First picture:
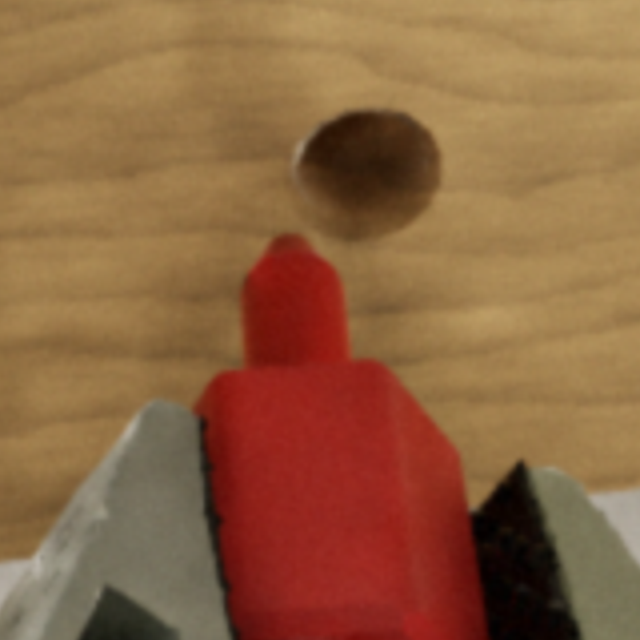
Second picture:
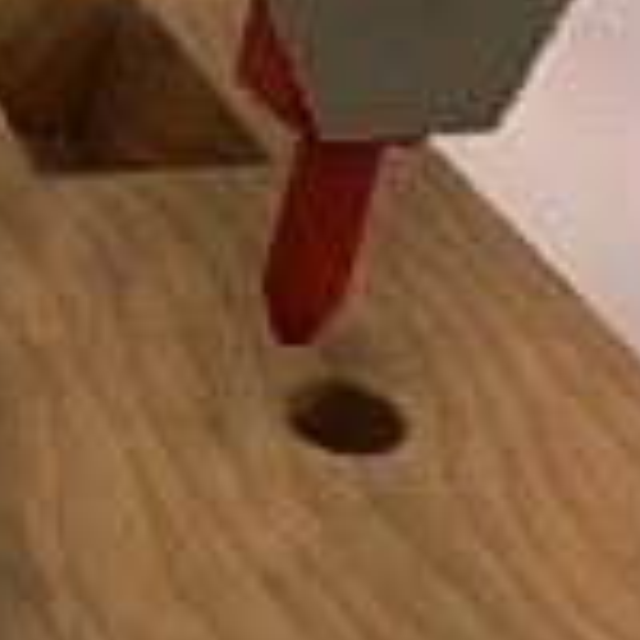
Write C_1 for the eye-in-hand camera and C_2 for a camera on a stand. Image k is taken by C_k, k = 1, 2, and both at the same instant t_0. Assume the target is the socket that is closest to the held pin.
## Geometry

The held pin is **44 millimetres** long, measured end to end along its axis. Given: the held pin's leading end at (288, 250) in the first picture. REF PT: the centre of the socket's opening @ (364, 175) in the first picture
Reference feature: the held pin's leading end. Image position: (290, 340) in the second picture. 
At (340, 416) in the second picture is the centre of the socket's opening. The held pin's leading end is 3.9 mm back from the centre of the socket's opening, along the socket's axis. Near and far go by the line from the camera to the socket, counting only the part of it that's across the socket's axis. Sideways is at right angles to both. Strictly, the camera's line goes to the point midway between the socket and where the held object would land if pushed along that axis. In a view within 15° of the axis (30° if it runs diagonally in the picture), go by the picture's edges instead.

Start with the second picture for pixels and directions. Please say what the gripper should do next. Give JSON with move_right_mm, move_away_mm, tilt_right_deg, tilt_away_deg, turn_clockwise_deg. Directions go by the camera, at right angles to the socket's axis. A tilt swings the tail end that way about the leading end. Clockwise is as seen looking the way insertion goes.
{"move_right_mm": 5.8, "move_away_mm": -3.2, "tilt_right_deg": 3, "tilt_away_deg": -4, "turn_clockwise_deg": 0}
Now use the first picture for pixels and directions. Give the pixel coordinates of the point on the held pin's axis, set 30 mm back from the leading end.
(313, 557)
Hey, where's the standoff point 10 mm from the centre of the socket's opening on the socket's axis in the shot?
(389, 260)
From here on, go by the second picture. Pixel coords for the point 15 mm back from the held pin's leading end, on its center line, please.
(331, 182)
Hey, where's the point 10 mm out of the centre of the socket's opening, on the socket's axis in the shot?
(375, 320)
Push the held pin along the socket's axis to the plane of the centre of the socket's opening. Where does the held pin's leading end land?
(279, 377)
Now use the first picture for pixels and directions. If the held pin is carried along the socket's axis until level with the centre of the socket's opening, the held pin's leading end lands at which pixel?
(280, 218)
